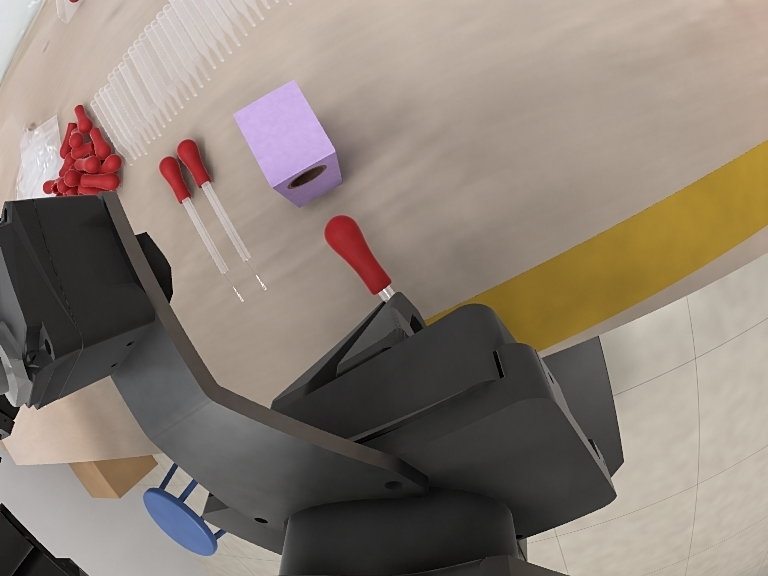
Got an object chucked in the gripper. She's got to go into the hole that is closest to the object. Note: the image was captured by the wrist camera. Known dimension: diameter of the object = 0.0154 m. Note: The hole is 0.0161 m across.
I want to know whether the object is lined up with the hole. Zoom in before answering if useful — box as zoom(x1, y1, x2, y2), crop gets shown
zoom(230, 120, 440, 330)
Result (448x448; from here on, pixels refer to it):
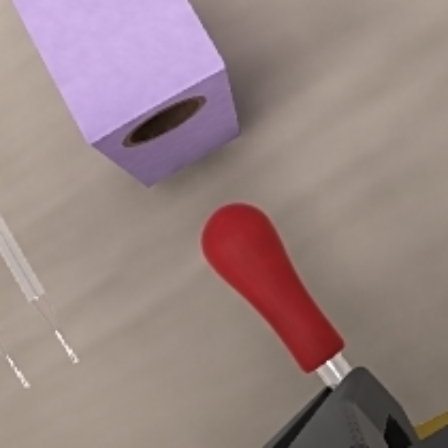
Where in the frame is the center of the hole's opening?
(164, 121)
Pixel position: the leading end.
(216, 210)
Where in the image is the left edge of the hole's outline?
(130, 141)
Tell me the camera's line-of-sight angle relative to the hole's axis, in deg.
76°
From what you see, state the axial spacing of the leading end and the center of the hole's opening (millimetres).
21 mm
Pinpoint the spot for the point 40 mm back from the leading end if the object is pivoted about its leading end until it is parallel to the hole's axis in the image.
(313, 381)
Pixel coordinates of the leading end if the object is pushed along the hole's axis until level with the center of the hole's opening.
(166, 121)
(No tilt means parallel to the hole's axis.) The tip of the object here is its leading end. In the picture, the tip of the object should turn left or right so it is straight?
right
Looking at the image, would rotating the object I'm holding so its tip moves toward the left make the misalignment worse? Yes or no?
Yes
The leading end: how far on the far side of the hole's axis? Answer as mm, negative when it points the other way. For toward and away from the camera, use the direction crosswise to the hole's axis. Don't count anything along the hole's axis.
0
